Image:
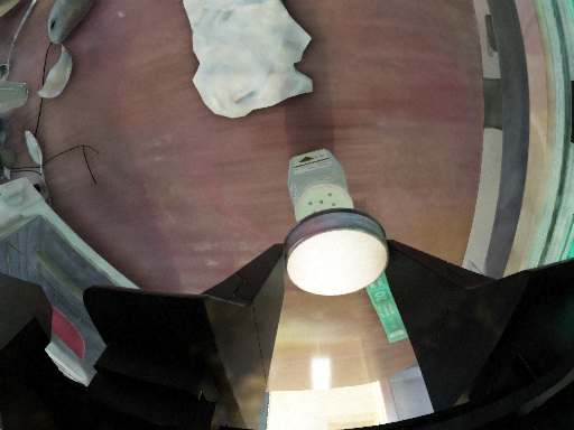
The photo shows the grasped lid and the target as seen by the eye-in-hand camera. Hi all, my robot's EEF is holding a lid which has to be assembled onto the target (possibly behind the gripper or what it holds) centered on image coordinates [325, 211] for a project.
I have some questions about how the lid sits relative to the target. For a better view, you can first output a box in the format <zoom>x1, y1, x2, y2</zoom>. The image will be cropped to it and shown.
<zoom>240, 100, 490, 350</zoom>
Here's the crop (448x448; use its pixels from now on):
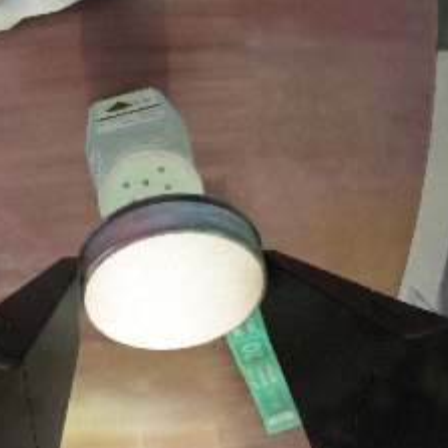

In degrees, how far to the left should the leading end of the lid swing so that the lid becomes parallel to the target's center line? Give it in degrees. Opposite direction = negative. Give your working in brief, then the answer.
Leading end at (170, 265)
10 mm back along its center line: (174, 297)
If it were straight, that would be at (176, 289)
The difference has a component of 3.9 px to the left
At about 4.48 px/mm, that's 3.9 / 4.48 = 0.9 mm
Its rear end leans asin(0.9 / 10) = 5° that way, so its leading end points to the right
=> 5

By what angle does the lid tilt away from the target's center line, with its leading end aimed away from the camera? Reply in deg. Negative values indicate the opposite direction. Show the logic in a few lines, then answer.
If it were straight, the lid would be seen about 33° from end-on
It's seen about 47° from end-on
Its rear end leans 47 - 33 = 14° further from the camera, so its leading end points nearer to the camera
=> -14

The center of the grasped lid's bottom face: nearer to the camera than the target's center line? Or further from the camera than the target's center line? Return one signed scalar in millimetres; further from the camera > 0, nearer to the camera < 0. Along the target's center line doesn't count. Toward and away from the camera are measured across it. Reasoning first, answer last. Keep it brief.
Leading end at (170, 265), target at (152, 199)
Gap along the axis ≈ 59.0 mm
Pushed straight on, it lands at (147, 178)
Its miss has a component of 21.5 px nearer to the camera
Scale that way ≈ 2.56 px/mm
Offset = 21.5 / 2.56 = 8.4 mm
=> -8.4
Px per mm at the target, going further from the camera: 2.5
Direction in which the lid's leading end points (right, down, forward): [0.04, -0.63, 0.78]
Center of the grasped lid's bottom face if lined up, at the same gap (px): (177, 293)
